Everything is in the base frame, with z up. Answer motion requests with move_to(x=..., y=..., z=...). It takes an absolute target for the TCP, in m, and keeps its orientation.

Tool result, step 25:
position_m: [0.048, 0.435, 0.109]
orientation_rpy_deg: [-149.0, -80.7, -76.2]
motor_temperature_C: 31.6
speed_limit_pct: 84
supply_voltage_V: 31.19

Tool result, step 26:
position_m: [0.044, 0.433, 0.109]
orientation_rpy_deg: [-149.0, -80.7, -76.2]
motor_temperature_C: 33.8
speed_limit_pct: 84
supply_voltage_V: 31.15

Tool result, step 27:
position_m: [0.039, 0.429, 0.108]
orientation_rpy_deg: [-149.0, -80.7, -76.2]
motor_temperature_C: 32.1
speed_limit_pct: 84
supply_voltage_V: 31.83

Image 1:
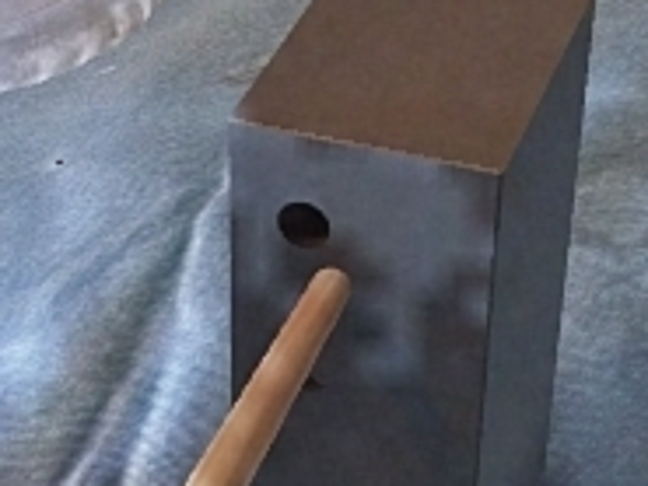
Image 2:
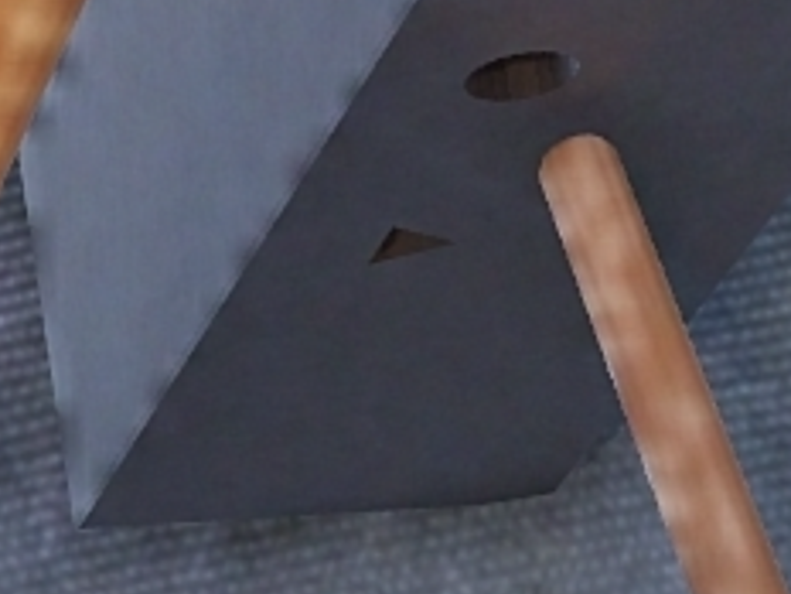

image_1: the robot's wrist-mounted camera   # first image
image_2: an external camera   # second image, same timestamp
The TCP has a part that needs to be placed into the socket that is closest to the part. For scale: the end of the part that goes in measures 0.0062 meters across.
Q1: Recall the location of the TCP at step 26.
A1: [0.044, 0.433, 0.109]
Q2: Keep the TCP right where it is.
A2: move_to(x=0.039, y=0.429, z=0.108)
